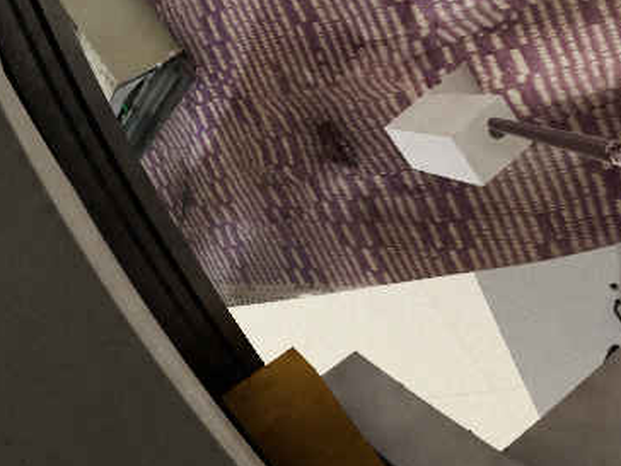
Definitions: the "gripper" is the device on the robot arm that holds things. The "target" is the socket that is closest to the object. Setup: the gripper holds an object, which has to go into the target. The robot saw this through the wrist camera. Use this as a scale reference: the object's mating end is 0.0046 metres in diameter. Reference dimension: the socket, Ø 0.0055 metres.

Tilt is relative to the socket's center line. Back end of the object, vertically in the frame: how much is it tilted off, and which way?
4.9°, down
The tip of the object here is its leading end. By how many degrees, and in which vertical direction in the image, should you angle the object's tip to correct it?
4.9° down
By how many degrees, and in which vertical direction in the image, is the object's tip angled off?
4.9° up
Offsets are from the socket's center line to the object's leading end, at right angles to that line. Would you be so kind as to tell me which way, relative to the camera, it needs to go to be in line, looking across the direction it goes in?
Away from the camera
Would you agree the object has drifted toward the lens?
Yes
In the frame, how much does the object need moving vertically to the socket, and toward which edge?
1.7 mm, toward the bottom edge
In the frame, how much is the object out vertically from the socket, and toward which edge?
1.7 mm, toward the top edge
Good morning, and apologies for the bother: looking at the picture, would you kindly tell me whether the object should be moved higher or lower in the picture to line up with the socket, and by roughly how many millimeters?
Lower, by 1.7 mm
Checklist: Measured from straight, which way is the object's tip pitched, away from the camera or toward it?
The tip is pitched 4.0° toward the camera.
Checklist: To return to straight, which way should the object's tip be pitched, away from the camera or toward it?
The tip should be pitched 4.0° away from the camera.
